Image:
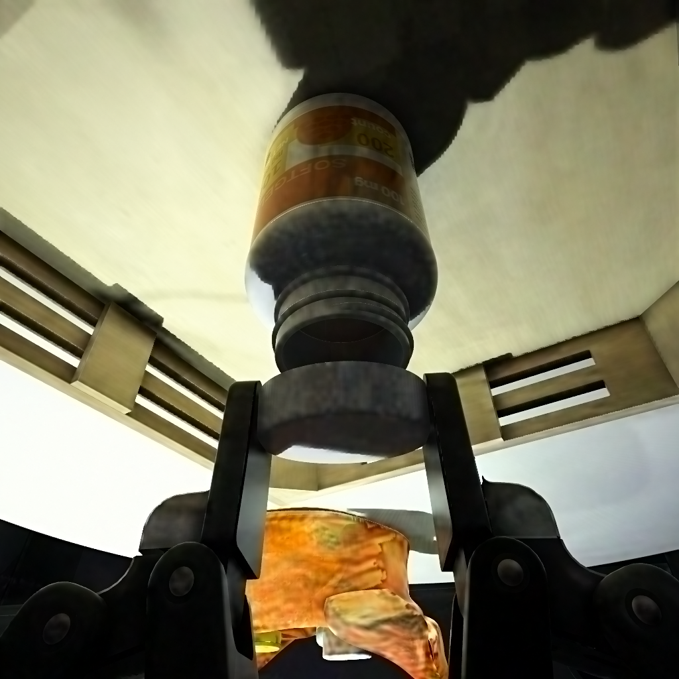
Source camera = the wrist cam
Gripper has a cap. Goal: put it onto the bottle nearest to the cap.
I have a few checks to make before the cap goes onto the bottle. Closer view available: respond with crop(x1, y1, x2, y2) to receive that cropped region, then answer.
crop(200, 230, 450, 480)
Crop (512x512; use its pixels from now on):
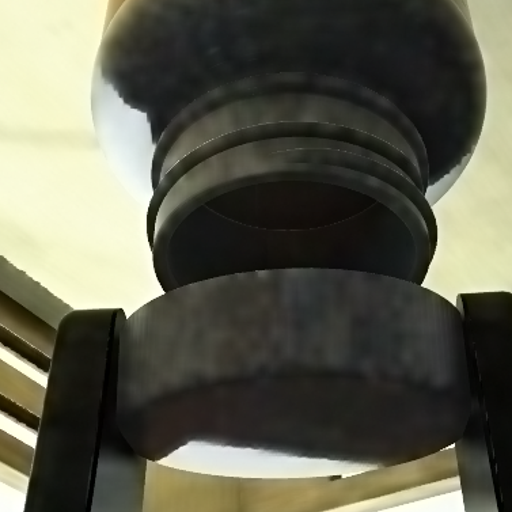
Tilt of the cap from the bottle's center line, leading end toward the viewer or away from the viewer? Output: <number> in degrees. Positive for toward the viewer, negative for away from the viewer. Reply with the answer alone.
+12
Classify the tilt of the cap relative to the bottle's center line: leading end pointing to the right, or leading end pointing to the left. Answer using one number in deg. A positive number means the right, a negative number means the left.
-1
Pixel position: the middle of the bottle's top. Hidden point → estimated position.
(291, 267)
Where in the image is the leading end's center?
(292, 343)
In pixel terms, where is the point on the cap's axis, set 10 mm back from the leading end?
(295, 425)
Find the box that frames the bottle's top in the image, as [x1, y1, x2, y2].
[152, 170, 430, 344]
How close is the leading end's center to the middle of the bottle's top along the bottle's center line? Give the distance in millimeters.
11.6 mm
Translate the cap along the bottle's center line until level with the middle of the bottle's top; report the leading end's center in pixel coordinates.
(290, 265)
